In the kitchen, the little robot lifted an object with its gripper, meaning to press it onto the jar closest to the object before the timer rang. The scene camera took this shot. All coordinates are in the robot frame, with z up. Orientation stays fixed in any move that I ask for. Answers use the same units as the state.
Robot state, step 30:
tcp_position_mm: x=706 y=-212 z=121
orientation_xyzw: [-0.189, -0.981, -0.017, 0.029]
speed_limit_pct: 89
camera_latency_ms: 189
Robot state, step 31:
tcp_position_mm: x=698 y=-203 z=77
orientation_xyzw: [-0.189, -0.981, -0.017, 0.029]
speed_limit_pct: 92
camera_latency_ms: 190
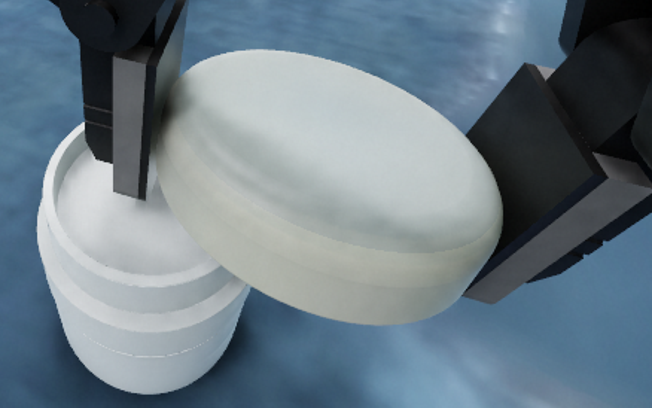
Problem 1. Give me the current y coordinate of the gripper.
-203 mm
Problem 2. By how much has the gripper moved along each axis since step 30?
x=-8 y=9 z=-44
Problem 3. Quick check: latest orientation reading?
[-0.189, -0.981, -0.017, 0.029]
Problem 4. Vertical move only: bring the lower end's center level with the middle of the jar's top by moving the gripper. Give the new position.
x=698 y=-203 z=69
